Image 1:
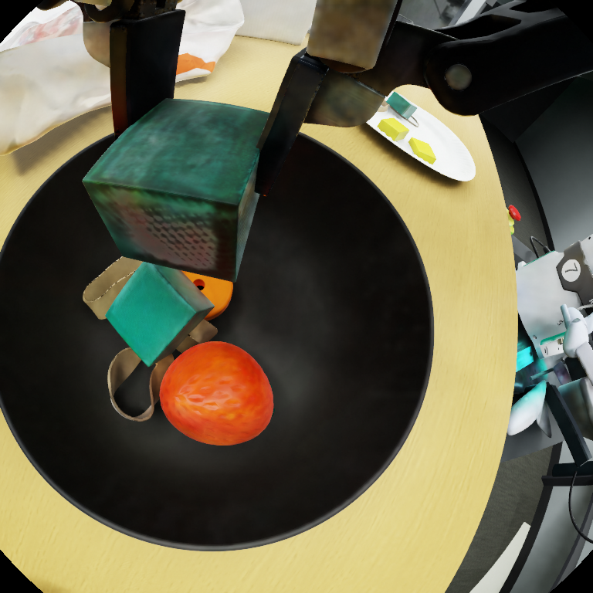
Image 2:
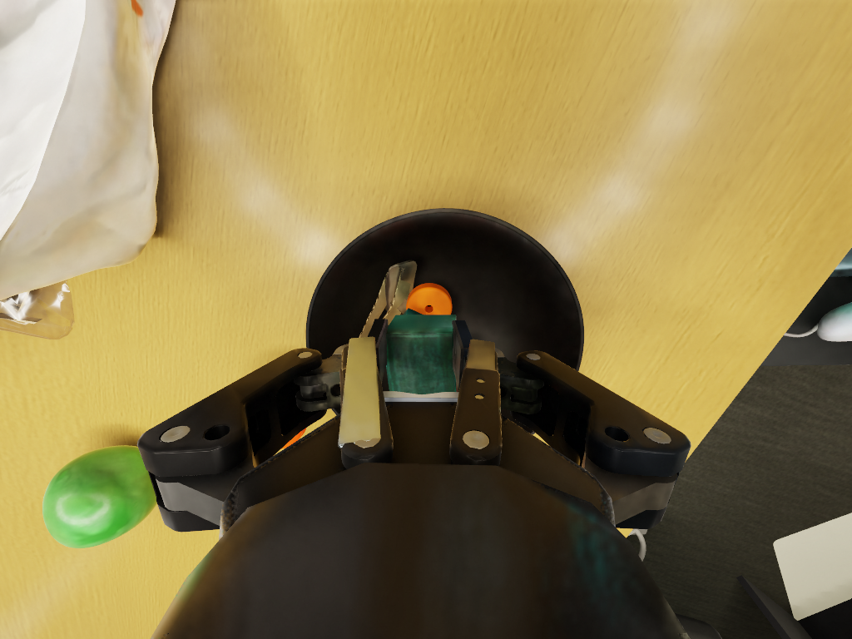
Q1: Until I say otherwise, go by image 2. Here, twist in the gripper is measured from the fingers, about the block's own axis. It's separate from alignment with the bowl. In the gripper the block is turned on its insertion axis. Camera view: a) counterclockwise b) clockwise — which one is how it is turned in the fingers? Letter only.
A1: a
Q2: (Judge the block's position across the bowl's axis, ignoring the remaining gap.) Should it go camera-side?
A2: No.
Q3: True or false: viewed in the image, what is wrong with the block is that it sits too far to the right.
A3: False
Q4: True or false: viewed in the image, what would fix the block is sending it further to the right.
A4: True
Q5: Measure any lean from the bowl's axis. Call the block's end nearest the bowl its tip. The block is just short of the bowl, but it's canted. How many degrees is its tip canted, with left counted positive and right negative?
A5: -3°
